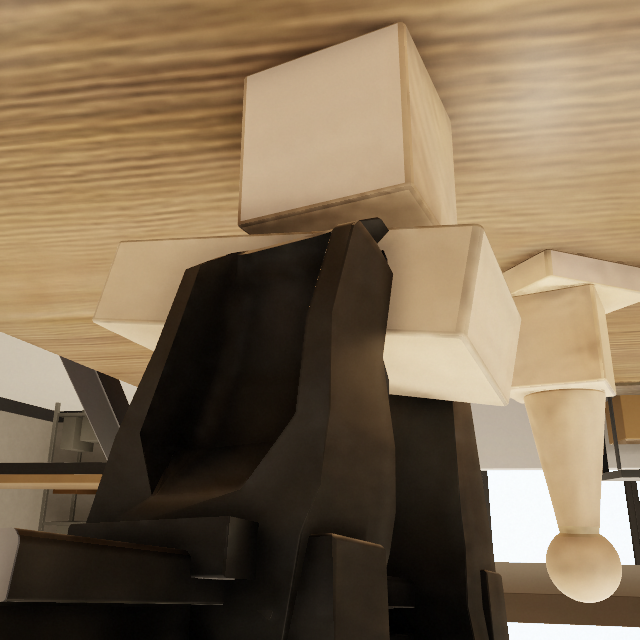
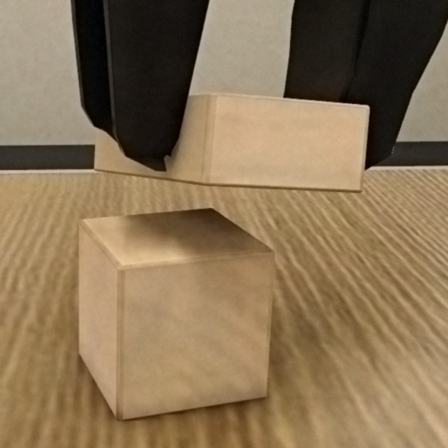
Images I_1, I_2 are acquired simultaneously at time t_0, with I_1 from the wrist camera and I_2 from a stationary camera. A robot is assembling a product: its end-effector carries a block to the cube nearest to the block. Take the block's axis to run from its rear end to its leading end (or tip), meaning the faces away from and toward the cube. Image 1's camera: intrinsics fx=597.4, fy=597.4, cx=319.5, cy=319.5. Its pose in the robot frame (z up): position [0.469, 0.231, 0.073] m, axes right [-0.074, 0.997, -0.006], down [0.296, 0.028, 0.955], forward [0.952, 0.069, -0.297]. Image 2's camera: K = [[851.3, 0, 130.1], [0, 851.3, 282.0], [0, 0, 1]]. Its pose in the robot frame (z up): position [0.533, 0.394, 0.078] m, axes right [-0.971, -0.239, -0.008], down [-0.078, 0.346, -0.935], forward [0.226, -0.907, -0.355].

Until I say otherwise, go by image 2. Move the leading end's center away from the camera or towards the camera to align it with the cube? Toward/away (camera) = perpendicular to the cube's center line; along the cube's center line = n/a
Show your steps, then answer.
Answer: Image 2: leading end at (208, 180), cube at (171, 233)
Image 1: leading end at (313, 277), cube at (354, 244)
Let g be the gap along the axis, d the offset away from image 2's camera, and s the offset to the right in image 2
s ≈ 6.9 mm
In image 2 it looks 10.2 mm out along the axis: 0.95 g + 0.3 d - 0.01 s = 10.2
In image 1 it looks -6.5 mm across the axis (right is positive): -1.0 d - 0.04 s = -6.5
Solving: g = 8.8 mm, d = 6.2 mm
Final answer: Towards

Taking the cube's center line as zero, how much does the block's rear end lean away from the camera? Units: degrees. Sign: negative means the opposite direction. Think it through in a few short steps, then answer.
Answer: If it were straight, the block would be seen about 76° from end-on
It's seen about 88° from end-on
Its rear end leans 88 - 76 = 12° away from the camera, so its leading end points towards the camera
Final answer: 12

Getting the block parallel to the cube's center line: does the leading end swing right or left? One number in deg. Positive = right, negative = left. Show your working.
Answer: Leading end at (208, 180)
10 mm back along its center line: (212, 127)
If it were straight, that would be at (210, 128)
The difference has a component of 2.7 px right
At about 5.34 px/mm, that's 2.7 / 5.34 = 0.5 mm
Its rear end leans asin(0.5 / 10) = 3° that way, so its leading end points left
Final answer: 3

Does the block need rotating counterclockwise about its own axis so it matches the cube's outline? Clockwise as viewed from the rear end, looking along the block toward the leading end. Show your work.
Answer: Across its leading end, its midline runs from (138, 177) to (275, 183)
Matched to the cube, that would run from (137, 176) to (276, 183)
So it's rolled about 2° counterclockwise
Final answer: No

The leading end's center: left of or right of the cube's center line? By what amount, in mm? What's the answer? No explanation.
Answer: Right, 6.9 mm
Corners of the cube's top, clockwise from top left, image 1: (232, 226), (412, 185), (462, 259), (313, 284)
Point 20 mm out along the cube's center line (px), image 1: (355, 356)
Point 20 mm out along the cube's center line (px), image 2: (172, 127)
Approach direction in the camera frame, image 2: [0.01, 0.93, 0.35]
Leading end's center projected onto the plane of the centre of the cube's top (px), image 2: (207, 224)
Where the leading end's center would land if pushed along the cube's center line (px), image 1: (314, 227)

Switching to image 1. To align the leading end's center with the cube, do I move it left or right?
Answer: Right

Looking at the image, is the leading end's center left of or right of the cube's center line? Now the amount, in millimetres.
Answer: Left, 6.7 mm
